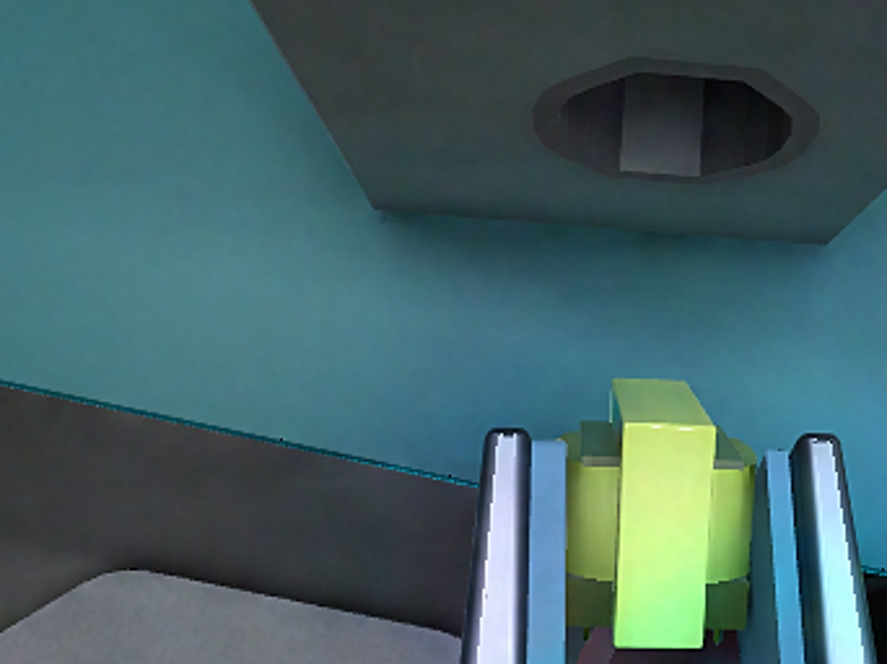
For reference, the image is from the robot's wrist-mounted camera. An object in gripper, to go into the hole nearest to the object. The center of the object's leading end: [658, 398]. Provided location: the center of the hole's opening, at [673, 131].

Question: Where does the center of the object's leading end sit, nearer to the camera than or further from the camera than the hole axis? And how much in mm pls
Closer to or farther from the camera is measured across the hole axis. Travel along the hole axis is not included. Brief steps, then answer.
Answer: Leading end at [658, 398], hole at [673, 131]
Gap along the axis ≈ 26.5 mm
Pushed straight in, it lands at [673, 122]
Its miss has a component of 8.3 px nearer to the camera
Scale that way ≈ 3.45 px/mm
Offset = 8.3 / 3.45 = 2.4 mm
Answer: 2.4 mm nearer
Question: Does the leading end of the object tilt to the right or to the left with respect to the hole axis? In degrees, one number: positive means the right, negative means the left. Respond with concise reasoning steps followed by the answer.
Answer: Leading end at [658, 398]
20 mm back along its center line: [648, 597]
If it were straight, that would be at [646, 608]
The difference has a component of 1.1 px to the right
At about 10.28 px/mm, that's 1.1 / 10.28 = 0.1 mm
Its tail end leans asin(0.1 / 20) = 0° that way
Answer: 0
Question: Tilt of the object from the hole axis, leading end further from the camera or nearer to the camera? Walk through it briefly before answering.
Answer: If it were straight, the object would be seen about 84° from end-on
It's seen about 100° from end-on
Its tail end leans 100 - 84 = 16° further from the camera, so its leading end points nearer to the camera
Answer: Nearer
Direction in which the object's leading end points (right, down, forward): [0.05, -0.97, -0.24]
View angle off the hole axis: 72°
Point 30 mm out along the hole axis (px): [656, 436]
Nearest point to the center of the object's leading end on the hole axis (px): [658, 401]
